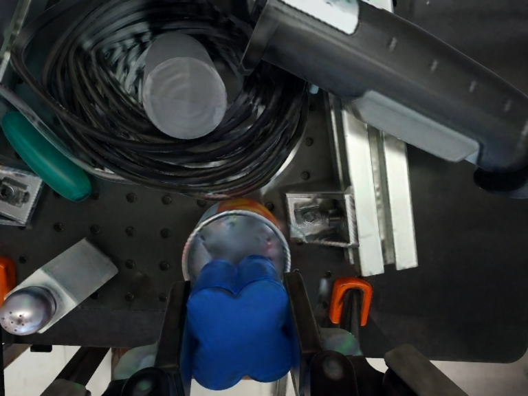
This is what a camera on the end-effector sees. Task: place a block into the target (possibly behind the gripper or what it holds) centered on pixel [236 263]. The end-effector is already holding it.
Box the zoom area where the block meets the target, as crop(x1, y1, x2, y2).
crop(110, 156, 350, 396)
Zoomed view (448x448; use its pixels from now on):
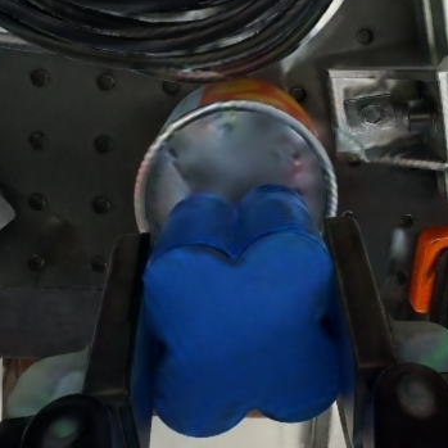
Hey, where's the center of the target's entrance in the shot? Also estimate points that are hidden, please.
[237, 200]
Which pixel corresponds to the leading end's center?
[242, 260]
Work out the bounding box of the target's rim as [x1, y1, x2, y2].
[145, 111, 326, 285]
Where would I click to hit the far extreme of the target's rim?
[236, 285]
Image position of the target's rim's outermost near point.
[237, 111]
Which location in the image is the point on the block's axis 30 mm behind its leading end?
[243, 312]
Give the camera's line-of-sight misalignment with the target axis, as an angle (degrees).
20°
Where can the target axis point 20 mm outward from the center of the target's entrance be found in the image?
[236, 224]
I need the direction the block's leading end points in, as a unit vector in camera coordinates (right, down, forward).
[-0.08, -0.05, 1.00]
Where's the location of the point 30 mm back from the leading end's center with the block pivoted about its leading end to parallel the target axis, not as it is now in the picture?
[242, 326]
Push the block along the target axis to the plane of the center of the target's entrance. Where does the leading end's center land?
[241, 202]
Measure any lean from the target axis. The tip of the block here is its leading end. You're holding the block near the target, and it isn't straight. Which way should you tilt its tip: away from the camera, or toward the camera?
toward
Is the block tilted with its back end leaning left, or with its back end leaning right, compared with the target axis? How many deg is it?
0°
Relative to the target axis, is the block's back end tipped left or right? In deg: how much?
0°
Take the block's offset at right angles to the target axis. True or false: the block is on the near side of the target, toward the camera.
False
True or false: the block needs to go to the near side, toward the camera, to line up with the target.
True
